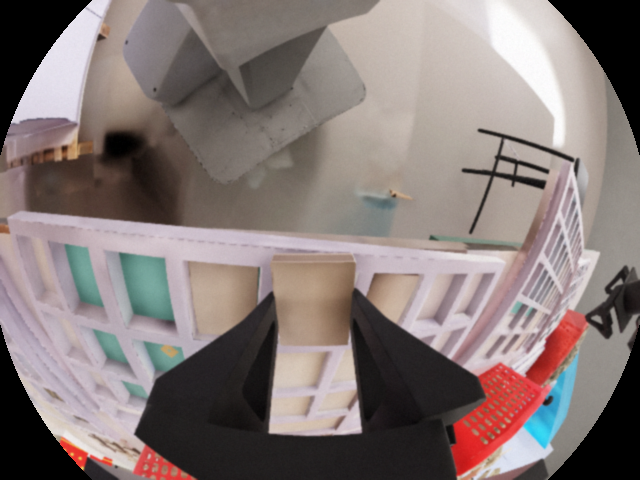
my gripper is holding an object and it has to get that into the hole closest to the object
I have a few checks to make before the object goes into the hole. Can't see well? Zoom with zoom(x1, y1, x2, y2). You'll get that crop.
zoom(170, 230, 420, 480)
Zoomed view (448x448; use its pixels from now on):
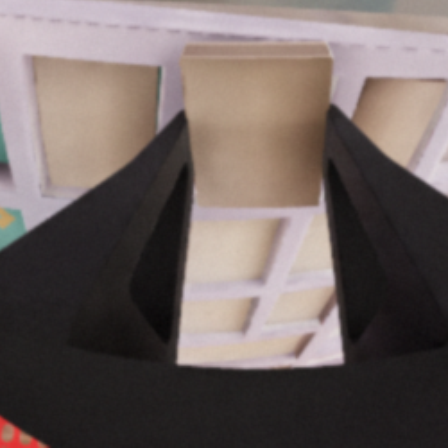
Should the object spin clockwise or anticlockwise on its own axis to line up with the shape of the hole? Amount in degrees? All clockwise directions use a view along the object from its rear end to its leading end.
Clockwise, 11.2°
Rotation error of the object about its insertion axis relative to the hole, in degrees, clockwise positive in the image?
-11.2
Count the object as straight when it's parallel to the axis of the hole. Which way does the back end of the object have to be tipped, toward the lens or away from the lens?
Away from the lens
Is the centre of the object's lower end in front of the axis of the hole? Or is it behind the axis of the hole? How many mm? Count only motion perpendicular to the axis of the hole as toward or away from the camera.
In front, 16 mm
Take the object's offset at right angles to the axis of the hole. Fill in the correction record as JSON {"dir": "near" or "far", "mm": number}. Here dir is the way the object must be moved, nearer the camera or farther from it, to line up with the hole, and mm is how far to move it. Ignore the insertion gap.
{"dir": "far", "mm": 16}
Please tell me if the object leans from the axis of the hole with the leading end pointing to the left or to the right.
Right
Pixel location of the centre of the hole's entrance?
(261, 146)
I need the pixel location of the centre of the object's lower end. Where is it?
(257, 123)
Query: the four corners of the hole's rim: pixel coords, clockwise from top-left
(212, 69), (340, 75), (298, 201), (192, 204)
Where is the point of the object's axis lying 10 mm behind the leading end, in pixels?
(257, 144)
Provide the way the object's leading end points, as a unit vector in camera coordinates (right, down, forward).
[-0.02, -0.36, 0.93]
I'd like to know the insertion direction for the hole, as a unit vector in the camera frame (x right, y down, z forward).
[-0.24, -0.39, 0.89]
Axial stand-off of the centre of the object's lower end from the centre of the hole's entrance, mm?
7 mm
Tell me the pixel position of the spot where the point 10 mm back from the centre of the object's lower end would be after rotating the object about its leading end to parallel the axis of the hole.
(265, 145)
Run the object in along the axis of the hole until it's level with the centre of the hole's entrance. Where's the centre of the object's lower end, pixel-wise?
(252, 109)
